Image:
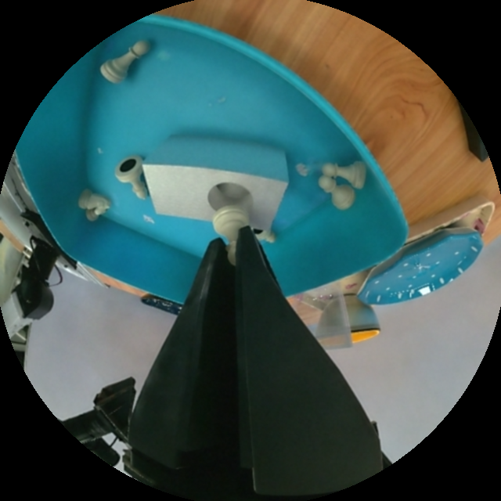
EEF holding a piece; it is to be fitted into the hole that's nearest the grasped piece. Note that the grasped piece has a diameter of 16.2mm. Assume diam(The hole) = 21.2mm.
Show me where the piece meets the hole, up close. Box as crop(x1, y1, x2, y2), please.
crop(160, 160, 260, 260)
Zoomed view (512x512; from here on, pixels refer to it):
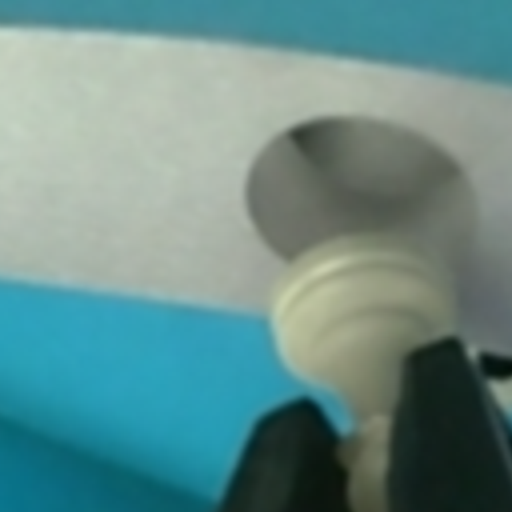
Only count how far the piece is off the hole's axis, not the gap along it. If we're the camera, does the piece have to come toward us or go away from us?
toward us
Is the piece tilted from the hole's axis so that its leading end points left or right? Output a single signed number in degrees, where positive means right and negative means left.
-18
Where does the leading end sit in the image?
(360, 296)
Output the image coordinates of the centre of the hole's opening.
(360, 210)
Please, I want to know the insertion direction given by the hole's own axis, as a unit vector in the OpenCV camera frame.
[0.09, -0.84, 0.53]
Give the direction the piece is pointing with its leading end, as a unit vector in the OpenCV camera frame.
[-0.22, -0.84, 0.50]
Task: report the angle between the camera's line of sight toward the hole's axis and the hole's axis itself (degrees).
43°
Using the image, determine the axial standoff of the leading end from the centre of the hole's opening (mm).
6 mm
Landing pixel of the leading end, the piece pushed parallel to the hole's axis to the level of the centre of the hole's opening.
(370, 252)
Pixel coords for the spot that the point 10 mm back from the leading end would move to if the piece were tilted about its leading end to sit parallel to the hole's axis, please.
(341, 384)
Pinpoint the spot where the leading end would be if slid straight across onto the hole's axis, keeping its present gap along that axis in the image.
(349, 253)
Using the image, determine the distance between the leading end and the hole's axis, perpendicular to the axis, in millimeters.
5 mm
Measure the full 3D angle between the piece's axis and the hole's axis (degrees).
18°
